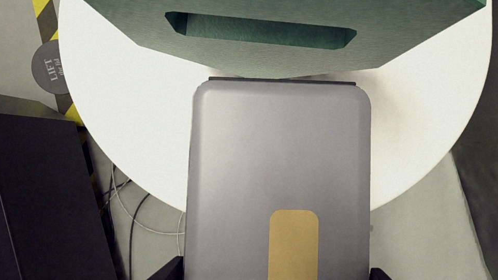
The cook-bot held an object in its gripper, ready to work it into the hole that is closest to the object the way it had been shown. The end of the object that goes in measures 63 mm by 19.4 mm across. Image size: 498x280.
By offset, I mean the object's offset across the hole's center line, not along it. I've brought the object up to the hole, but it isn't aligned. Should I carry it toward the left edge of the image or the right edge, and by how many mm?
The left edge, 9.2 mm
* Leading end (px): [280, 83]
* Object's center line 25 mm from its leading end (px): [278, 150]
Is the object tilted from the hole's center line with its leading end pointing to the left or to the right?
Left
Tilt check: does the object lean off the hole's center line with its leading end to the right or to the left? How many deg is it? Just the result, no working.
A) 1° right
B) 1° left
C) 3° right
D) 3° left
D
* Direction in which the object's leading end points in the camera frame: [0.04, -1.00, 0.07]
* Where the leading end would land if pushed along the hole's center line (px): [285, 34]
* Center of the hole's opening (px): [260, 32]
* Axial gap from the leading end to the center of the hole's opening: 18.5 mm
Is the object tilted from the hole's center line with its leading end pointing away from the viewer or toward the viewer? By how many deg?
2° away
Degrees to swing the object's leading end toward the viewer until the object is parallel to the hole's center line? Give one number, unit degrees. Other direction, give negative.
2
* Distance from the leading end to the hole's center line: 9.2 mm
